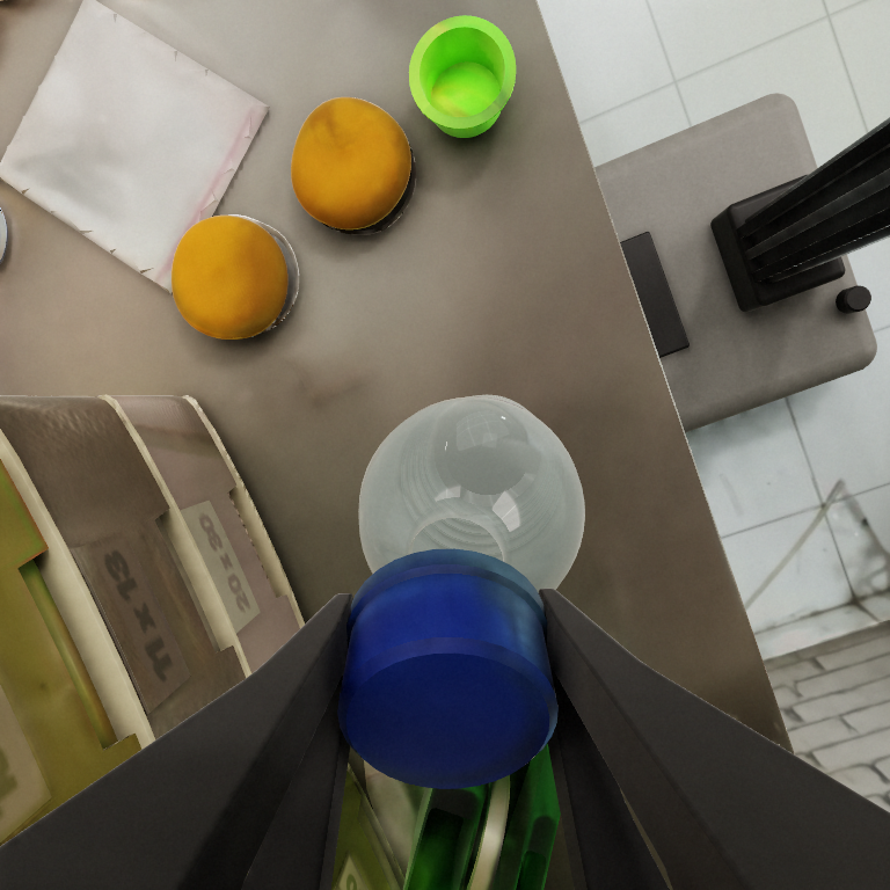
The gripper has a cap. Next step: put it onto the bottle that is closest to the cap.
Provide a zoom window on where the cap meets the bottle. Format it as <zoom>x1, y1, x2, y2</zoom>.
<zoom>300, 460, 640, 800</zoom>
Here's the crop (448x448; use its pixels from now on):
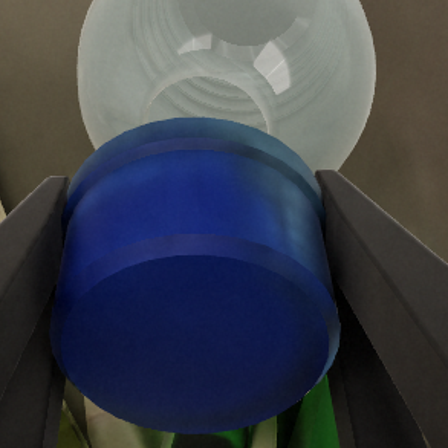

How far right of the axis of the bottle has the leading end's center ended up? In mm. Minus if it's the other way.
1.8

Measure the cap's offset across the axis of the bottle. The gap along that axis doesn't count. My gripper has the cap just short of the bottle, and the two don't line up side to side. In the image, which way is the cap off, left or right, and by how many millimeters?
Right, 1.8 mm

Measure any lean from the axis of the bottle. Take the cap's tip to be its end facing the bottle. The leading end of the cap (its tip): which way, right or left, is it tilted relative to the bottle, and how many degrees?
Left, 11°

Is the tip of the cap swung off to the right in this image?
No.

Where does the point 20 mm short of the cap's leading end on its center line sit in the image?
(195, 351)

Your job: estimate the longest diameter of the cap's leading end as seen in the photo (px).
260 px

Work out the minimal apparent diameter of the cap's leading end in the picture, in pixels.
193 px

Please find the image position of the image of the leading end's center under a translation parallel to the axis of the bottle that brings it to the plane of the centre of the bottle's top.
(218, 121)

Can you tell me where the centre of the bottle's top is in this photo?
(203, 140)

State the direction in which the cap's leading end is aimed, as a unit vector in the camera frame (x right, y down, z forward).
[0.00, -0.47, 0.88]

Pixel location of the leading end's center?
(194, 221)

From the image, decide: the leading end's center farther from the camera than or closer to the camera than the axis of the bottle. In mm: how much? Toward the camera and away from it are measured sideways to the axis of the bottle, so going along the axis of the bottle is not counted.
Closer, 4.5 mm

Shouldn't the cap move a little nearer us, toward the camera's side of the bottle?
No

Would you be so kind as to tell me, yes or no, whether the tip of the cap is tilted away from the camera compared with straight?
No

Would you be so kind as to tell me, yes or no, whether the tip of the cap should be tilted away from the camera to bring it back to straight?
Yes
